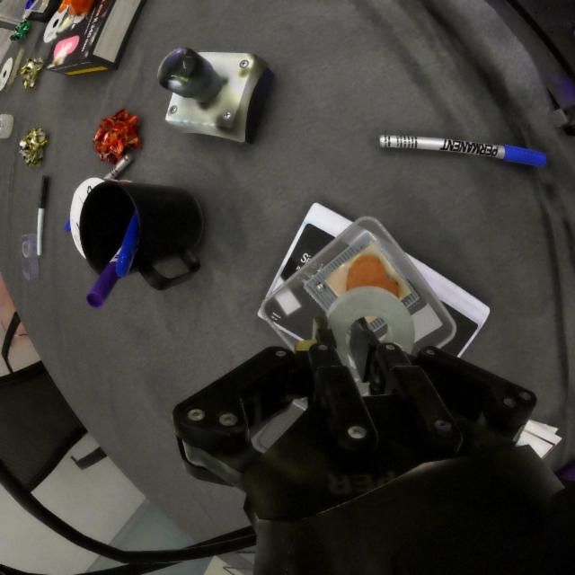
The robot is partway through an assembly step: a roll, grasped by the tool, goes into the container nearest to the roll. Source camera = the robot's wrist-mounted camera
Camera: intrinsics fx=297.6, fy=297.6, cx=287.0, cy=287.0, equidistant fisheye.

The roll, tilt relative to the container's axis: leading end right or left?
left

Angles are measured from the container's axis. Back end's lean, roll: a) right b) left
a

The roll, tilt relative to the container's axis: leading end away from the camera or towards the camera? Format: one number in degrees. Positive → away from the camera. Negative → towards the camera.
3

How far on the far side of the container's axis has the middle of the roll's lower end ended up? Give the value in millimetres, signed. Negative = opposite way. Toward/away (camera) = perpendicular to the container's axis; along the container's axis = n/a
2.5

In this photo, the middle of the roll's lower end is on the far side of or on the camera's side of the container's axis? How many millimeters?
2.5 mm to the far side

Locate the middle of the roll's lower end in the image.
[366, 327]

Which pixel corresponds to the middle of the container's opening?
[358, 321]

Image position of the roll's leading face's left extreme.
[324, 326]

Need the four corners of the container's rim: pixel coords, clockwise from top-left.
[258, 308], [368, 214], [458, 332], [345, 405]

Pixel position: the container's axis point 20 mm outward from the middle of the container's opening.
[356, 333]

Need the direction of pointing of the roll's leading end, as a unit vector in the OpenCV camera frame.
[0.16, -0.20, 0.97]

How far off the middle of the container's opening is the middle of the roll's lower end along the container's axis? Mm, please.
3.8 mm

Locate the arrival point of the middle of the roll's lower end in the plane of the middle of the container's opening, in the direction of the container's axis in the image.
[366, 325]
